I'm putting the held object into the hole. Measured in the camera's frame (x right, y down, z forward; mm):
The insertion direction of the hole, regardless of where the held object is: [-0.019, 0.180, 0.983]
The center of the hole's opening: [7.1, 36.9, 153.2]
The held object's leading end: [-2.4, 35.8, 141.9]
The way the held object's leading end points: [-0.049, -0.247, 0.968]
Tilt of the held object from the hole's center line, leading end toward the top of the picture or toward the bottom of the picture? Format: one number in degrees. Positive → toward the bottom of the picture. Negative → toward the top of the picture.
-25
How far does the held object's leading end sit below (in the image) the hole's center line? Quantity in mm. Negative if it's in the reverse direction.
1
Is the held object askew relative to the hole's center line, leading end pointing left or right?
Left
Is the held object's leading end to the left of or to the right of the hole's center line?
Left
